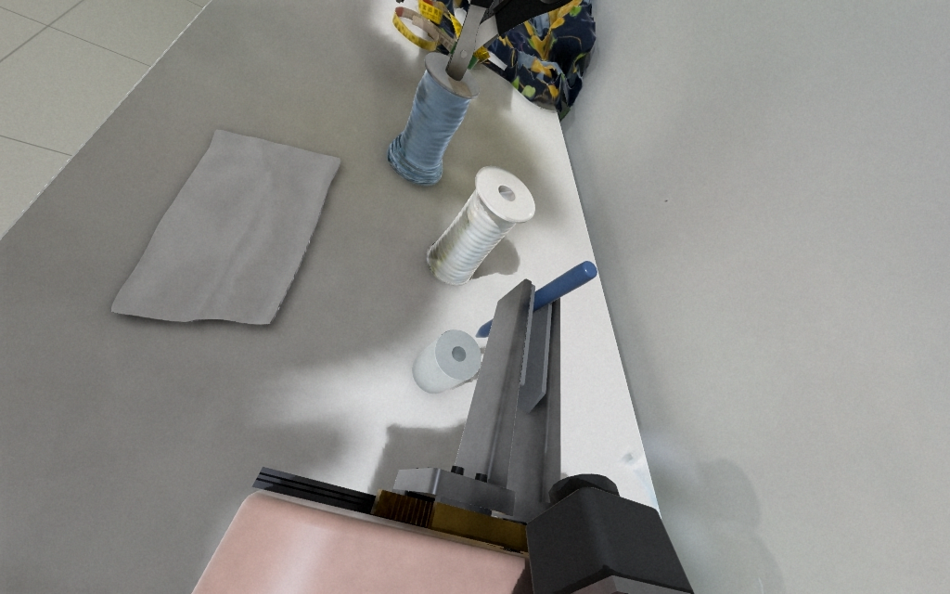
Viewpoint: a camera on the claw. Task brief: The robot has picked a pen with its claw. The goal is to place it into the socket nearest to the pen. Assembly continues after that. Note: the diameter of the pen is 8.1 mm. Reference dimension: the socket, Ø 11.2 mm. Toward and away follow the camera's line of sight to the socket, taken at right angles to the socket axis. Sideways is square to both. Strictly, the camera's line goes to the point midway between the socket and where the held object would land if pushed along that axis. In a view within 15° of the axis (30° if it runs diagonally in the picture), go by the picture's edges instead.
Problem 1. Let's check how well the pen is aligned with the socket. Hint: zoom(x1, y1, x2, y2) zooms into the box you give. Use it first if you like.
zoom(420, 280, 520, 380)
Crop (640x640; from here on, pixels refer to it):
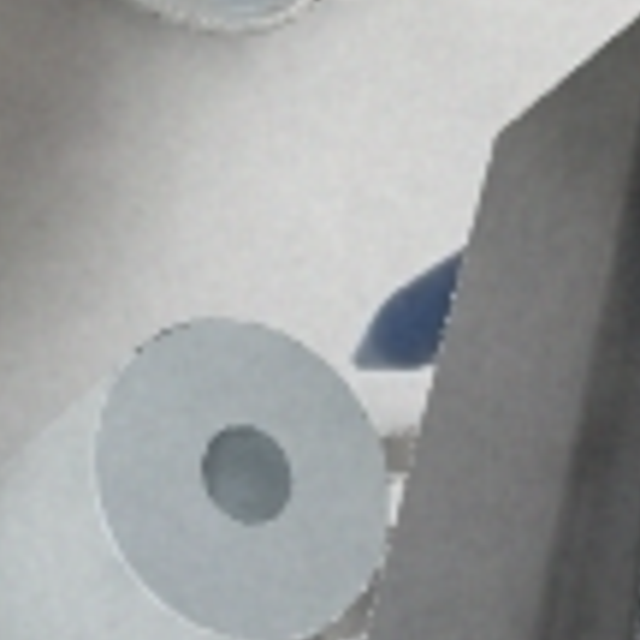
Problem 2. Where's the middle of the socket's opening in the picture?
[247, 474]
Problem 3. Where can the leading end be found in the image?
[355, 363]
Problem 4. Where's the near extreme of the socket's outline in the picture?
[211, 500]
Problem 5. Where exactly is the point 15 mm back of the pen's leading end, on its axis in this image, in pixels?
[426, 321]
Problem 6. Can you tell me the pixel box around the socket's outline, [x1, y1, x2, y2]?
[201, 425, 292, 524]
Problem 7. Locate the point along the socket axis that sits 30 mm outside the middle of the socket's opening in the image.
[378, 386]
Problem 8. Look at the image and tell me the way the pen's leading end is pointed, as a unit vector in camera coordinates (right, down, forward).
[-0.45, 0.37, 0.82]
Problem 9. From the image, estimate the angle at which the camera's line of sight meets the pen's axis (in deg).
31°
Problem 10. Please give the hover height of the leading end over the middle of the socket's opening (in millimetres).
29 mm
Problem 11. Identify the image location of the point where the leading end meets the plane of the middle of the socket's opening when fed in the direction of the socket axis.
[233, 450]
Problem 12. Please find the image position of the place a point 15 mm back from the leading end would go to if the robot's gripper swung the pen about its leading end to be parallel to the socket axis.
[430, 310]
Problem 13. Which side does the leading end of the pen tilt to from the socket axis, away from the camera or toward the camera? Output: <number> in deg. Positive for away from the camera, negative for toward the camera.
4
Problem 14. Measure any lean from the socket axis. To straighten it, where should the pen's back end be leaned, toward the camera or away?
It should be leaned away from the camera.
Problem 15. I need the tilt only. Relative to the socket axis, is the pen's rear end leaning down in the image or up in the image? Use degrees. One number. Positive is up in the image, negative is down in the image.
-2
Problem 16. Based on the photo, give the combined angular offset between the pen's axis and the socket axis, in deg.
5°
